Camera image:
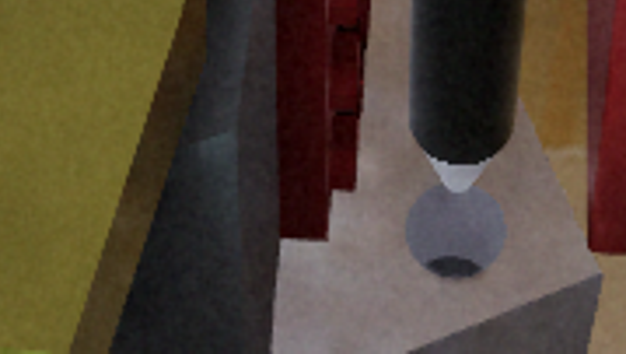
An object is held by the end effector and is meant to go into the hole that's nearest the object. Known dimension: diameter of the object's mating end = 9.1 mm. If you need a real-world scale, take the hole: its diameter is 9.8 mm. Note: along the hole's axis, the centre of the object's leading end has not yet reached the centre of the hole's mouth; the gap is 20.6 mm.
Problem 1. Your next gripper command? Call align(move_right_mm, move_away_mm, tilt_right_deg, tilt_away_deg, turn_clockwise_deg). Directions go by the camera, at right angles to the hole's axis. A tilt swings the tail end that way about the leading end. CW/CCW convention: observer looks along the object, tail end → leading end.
align(0.1, 3.7, 0, -3, 0)
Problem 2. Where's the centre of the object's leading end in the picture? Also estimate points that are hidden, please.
(457, 185)
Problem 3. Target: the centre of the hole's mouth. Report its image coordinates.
(455, 229)
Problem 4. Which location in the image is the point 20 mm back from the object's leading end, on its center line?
(463, 81)
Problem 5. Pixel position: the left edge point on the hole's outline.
(404, 226)
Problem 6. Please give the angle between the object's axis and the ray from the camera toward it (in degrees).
25°
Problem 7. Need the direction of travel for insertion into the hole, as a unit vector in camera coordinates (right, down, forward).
[-0.04, 0.53, 0.84]
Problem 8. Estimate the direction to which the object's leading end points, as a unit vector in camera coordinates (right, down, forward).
[-0.04, 0.58, 0.81]
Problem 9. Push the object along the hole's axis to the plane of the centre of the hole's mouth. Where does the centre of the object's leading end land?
(452, 266)
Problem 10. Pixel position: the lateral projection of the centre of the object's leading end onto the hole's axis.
(461, 147)
